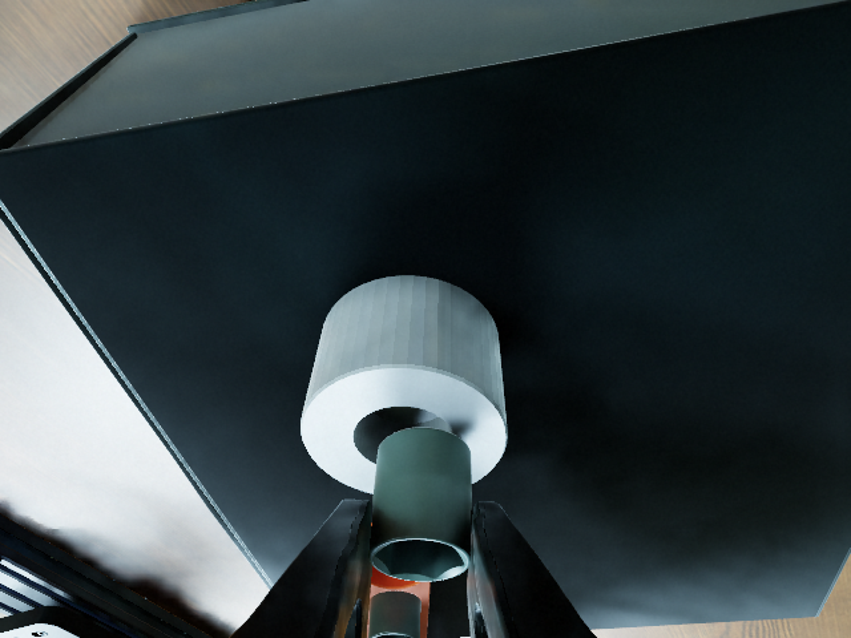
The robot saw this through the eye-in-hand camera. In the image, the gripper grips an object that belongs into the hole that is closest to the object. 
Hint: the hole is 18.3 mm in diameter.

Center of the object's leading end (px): [424, 452]
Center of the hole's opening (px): [403, 440]
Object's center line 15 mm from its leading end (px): [420, 535]
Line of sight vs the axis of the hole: 51.6°
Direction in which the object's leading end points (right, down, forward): [0.04, -0.71, 0.71]
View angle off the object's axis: 57.5°
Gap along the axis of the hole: 4.2 mm
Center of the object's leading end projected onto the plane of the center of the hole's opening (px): [425, 433]
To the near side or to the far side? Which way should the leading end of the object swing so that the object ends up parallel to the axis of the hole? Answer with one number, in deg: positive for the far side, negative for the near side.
4.9
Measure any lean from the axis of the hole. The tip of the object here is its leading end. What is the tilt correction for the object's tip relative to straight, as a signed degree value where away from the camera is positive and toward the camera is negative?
+4.9°
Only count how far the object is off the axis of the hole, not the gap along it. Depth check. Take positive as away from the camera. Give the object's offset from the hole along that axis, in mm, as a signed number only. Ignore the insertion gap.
-2.4
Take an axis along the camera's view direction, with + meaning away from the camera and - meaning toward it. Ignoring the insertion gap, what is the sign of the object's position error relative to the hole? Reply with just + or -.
-
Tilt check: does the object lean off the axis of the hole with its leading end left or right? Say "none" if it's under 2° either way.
none
